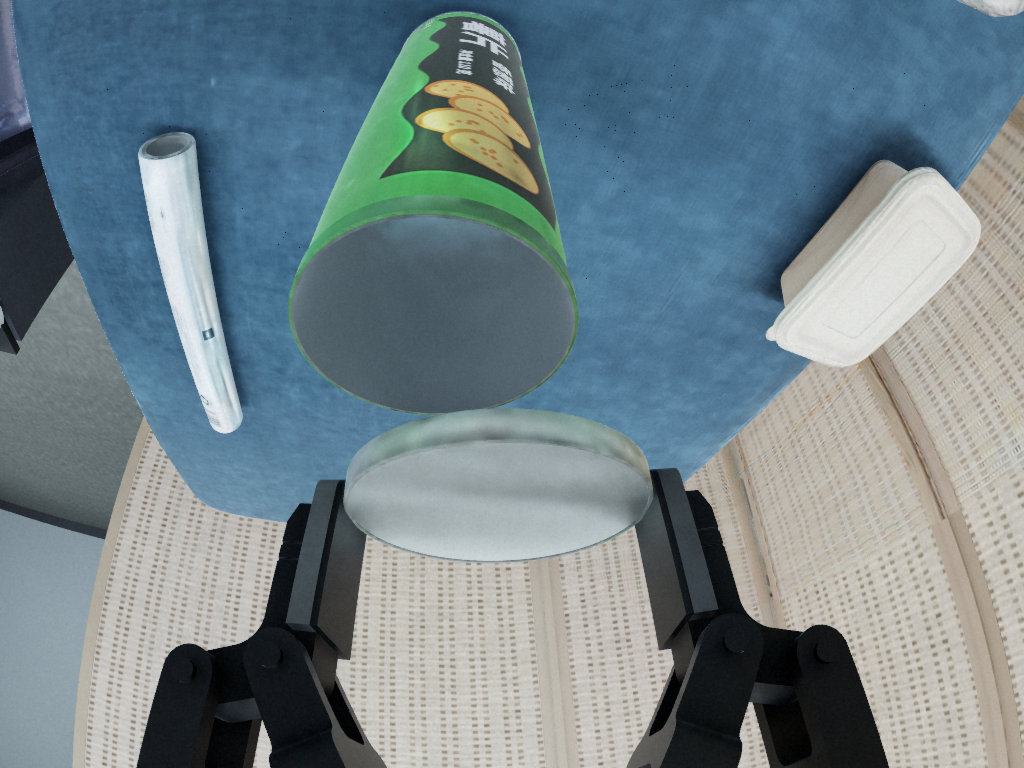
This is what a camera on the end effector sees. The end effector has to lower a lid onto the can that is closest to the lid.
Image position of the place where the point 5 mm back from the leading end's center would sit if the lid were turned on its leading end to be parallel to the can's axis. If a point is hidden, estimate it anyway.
[499, 512]
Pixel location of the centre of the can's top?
[431, 335]
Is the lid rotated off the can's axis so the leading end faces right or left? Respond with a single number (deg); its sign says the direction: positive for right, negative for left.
1
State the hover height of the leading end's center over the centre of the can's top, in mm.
29.4 mm
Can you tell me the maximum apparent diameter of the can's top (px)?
292 px
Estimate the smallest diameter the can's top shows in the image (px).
204 px
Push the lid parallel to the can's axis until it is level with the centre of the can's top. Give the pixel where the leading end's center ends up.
[494, 390]
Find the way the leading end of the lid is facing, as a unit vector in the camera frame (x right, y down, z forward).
[-0.04, -0.80, 0.60]
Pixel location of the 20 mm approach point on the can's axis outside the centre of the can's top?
[427, 407]
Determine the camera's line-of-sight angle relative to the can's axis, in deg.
47°
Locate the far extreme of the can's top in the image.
[437, 416]
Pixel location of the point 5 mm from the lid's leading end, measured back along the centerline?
[498, 512]
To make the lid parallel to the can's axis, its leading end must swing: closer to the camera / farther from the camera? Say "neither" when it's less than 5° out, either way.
neither
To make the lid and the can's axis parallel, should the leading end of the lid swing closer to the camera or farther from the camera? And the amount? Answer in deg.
0°
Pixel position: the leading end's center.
[498, 492]
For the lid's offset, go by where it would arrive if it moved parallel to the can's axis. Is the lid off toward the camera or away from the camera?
away from the camera
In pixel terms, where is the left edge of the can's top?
[291, 335]
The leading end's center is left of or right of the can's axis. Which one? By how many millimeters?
right, 15.5 mm
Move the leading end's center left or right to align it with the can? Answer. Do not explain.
left
